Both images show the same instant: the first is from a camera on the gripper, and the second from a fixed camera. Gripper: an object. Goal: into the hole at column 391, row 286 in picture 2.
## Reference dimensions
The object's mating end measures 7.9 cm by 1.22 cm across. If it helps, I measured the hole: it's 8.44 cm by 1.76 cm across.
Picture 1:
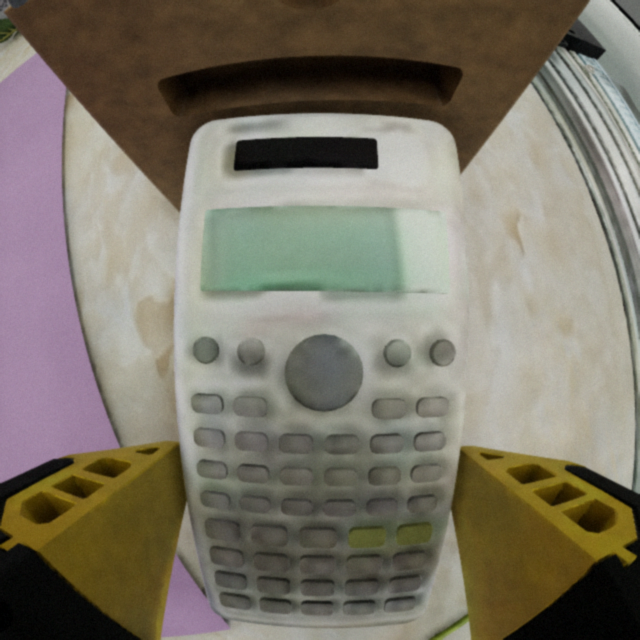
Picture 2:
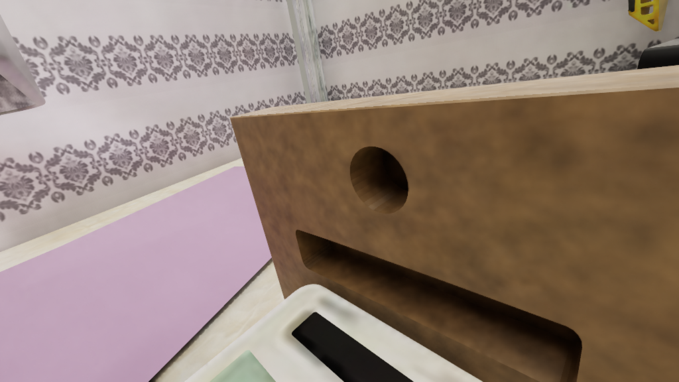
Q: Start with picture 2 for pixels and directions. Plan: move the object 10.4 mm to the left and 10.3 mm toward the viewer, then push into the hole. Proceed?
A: Not yet. Tilt the object's back end 7.0° toward the viewer, pivoting on its leading end. Then make that move, and guide it straight in.
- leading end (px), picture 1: [322, 121]
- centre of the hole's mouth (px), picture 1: [311, 79]
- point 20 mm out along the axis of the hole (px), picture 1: [314, 131]
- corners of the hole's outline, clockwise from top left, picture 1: [153, 80], [466, 68], [447, 107], [175, 118]
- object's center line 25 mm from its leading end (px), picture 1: [322, 193]
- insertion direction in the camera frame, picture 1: [-0.05, -0.99, 0.11]
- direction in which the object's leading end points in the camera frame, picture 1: [0.01, -1.00, 0.00]
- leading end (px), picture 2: [397, 339]
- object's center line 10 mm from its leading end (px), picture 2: [375, 366]
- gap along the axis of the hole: 4.0 mm
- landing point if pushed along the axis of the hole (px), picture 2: [405, 329]
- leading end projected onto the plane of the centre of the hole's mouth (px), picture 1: [322, 112]
